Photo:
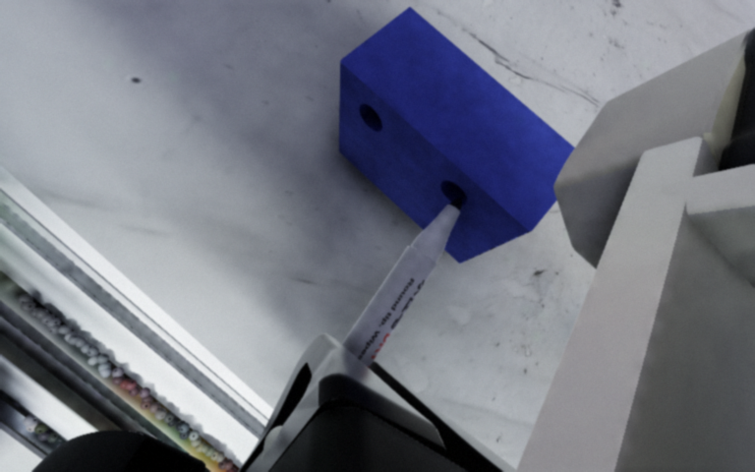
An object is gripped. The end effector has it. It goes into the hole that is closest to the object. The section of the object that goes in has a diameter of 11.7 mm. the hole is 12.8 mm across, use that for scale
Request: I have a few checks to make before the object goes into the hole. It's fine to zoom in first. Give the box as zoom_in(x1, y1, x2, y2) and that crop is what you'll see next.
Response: zoom_in(360, 170, 510, 320)
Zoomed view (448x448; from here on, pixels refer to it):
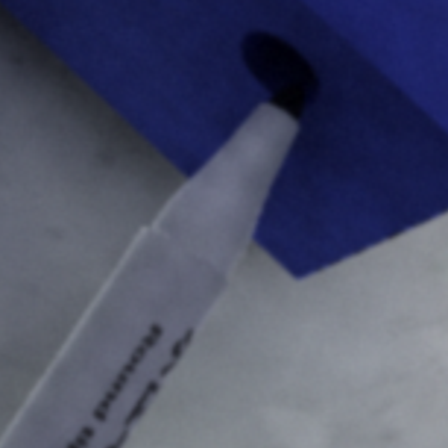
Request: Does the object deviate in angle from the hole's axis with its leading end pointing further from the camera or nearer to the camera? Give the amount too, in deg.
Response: nearer, 10 degrees
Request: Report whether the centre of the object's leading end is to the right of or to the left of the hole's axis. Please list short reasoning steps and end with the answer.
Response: Leading end at (300, 84), hole at (279, 69)
Gap along the axis ≈ 0.0 mm
Pushed straight in, it lands at (301, 84)
Its miss has a component of 26.0 px to the right
Scale that way ≈ 7.66 px/mm
Offset = 26.0 / 7.66 = 3.4 mm
So: right
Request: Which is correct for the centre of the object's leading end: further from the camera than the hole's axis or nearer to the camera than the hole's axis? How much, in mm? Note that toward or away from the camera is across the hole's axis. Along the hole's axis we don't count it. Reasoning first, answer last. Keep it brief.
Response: Leading end at (300, 84), hole at (279, 69)
Gap along the axis ≈ 0.0 mm
Pushed straight in, it lands at (301, 84)
Its miss has a component of 3.5 px nearer to the camera
Scale that way ≈ 3.88 px/mm
Offset = 3.5 / 3.88 = 0.9 mm
So: nearer, 0.9 mm
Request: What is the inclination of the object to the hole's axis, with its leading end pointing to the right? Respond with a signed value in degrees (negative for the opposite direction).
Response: -9
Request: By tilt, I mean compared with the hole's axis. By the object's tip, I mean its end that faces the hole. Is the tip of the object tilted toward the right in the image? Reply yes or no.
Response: no
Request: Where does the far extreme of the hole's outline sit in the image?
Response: (263, 86)
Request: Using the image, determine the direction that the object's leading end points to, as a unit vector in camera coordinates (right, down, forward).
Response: [0.57, -0.82, 0.10]
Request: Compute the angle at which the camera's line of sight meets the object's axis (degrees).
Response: 71 degrees
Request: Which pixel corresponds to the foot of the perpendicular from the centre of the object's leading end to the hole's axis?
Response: (279, 69)
